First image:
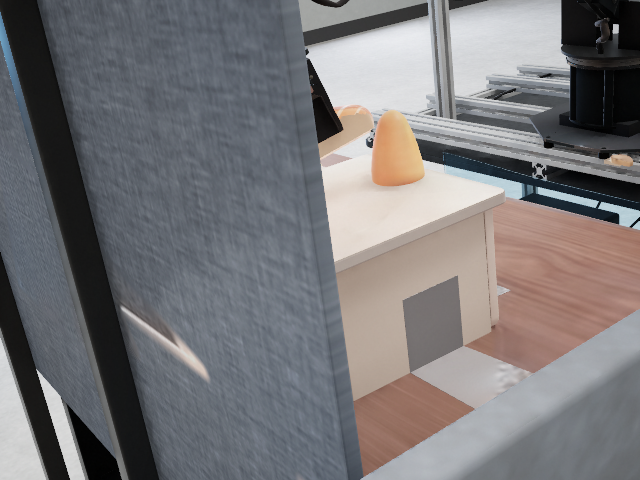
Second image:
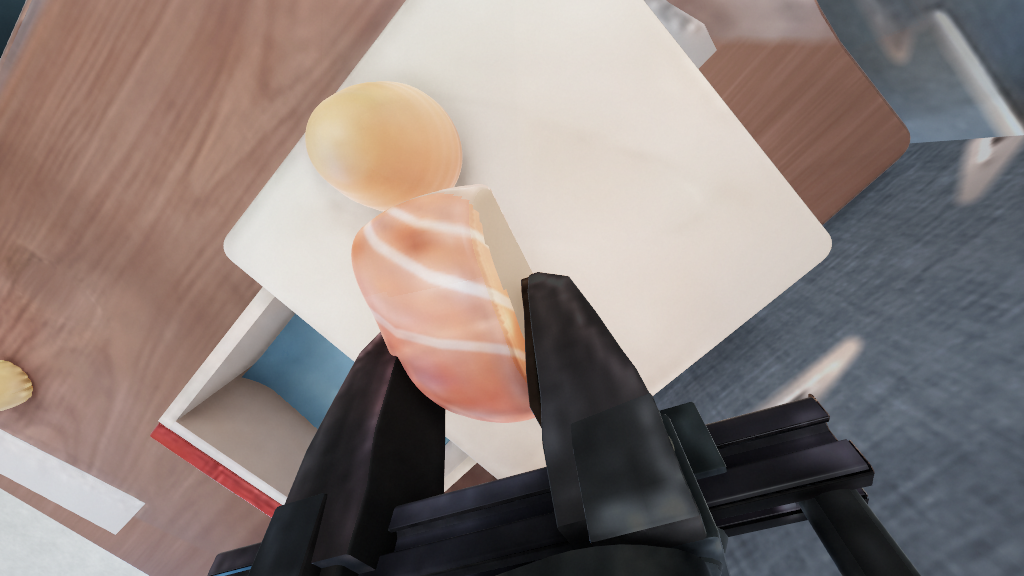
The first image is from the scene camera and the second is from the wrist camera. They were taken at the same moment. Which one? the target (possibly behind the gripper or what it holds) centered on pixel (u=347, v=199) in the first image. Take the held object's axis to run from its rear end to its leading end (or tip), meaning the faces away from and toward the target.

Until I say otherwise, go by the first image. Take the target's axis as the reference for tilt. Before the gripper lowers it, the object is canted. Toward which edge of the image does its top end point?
Left
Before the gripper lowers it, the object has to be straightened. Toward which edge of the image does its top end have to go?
Right
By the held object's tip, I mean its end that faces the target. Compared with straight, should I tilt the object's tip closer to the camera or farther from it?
Farther from the camera.
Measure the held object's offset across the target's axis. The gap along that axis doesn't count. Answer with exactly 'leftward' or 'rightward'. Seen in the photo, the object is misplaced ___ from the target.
leftward
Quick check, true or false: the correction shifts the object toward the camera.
True
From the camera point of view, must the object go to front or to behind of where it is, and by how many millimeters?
To front, 11 mm
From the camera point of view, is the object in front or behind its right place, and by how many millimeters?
Behind, 11 mm
